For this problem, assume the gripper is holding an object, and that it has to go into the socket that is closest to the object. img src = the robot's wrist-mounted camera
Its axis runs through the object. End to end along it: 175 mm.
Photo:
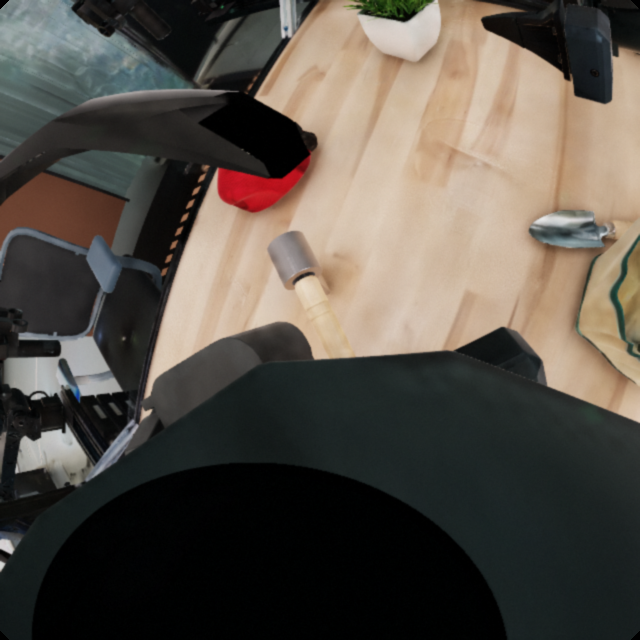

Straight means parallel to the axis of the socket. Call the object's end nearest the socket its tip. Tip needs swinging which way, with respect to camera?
Away from the camera.
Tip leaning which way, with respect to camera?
Toward the camera.
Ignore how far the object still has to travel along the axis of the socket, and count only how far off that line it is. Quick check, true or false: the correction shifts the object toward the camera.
False
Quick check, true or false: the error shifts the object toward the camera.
True
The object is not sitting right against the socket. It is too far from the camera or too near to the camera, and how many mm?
Too near to the camera, by 12.7 mm.
